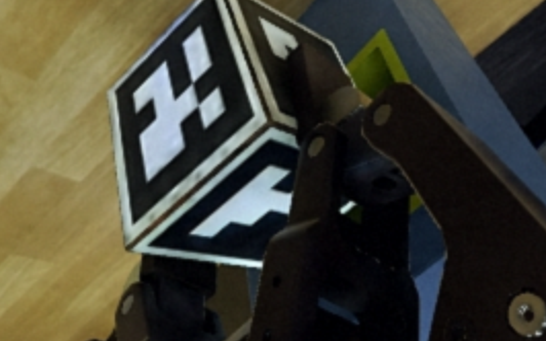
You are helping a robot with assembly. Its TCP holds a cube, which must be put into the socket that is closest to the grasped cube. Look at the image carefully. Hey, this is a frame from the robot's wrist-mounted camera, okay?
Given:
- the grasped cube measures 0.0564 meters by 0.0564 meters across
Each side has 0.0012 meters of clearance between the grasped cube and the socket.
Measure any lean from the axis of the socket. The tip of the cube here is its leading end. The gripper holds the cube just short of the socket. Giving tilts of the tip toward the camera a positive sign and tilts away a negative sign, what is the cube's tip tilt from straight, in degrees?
-12°

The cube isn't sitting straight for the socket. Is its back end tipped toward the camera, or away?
Toward

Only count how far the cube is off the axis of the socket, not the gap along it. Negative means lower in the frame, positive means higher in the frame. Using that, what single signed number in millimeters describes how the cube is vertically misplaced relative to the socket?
-4.3 mm

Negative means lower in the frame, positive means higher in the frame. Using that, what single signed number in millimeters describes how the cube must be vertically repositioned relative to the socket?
+4.3 mm

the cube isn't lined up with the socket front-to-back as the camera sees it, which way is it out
back, away from the camera
